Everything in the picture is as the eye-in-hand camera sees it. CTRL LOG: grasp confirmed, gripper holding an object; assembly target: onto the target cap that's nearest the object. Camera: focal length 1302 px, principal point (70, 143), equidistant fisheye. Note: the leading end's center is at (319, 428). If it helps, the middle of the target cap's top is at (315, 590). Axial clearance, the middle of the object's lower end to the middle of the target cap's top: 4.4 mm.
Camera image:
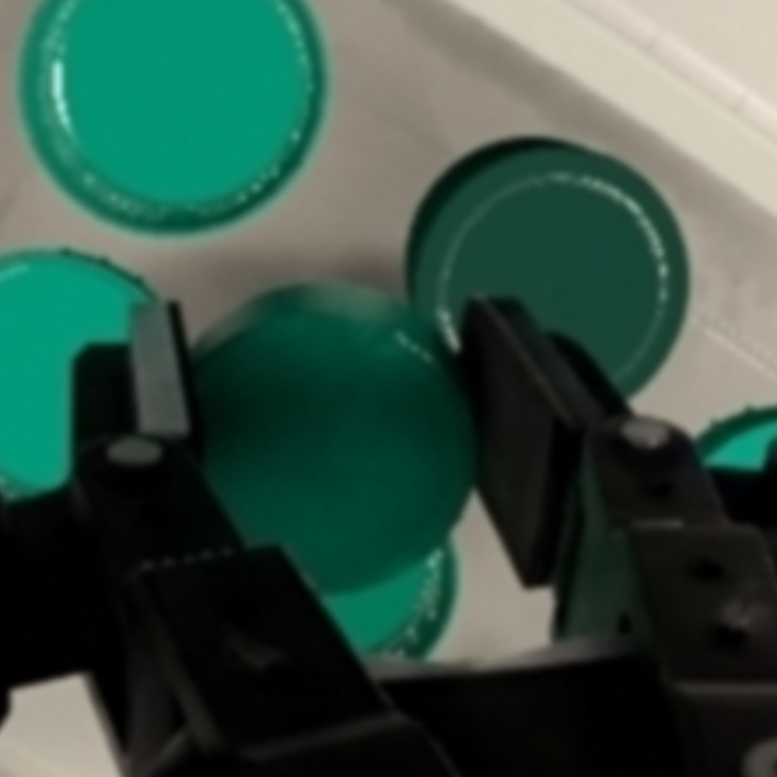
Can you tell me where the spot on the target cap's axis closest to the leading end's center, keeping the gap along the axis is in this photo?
(315, 603)
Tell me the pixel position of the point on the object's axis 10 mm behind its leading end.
(318, 463)
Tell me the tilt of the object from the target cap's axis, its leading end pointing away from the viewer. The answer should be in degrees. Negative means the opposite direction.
-8
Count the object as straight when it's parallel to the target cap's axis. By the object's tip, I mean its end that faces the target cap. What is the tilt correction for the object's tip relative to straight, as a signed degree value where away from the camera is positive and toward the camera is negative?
+8°
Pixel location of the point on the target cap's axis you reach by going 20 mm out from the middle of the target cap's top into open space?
(316, 655)
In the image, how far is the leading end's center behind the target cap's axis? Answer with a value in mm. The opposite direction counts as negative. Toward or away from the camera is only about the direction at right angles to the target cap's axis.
-26
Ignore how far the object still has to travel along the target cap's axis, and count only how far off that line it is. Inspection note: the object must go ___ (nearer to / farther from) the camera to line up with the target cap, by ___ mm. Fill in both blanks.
Farther from, 26 mm
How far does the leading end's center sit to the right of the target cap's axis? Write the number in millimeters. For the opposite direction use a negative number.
1
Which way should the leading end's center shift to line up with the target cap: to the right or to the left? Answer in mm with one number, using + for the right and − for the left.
-1
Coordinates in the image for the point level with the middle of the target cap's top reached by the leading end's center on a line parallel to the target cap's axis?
(319, 418)
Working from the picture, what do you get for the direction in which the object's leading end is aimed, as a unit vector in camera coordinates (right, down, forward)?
[0.19, -0.23, 0.95]
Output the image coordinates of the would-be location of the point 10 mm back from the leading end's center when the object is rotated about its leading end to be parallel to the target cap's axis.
(320, 453)
